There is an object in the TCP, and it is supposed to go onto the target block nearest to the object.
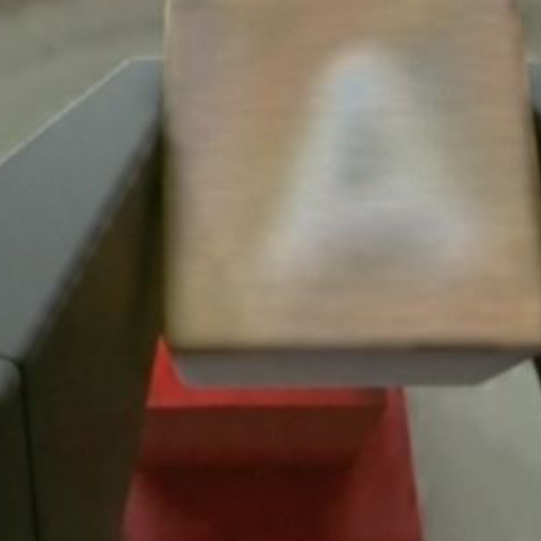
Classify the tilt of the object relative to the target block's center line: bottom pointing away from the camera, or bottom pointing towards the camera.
away
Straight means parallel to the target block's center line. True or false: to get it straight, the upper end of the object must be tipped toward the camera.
False
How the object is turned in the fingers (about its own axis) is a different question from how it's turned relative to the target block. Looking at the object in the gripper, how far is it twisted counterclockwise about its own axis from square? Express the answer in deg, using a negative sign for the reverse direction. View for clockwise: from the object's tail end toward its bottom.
1
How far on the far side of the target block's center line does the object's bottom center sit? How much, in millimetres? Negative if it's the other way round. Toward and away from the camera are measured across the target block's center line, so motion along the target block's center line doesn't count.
-5.7
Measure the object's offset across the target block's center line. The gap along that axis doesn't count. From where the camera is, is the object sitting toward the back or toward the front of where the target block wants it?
front
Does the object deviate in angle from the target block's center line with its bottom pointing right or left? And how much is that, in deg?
1° right
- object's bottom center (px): (325, 234)
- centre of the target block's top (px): (256, 283)
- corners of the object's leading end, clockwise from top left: (180, 96), (458, 94), (486, 387), (178, 389)
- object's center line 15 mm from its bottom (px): (337, 197)
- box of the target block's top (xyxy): [134, 173, 390, 407]
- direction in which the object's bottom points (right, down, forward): [0.02, 0.42, 0.91]
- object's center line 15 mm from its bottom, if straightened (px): (348, 164)
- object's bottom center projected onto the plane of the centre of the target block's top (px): (289, 340)
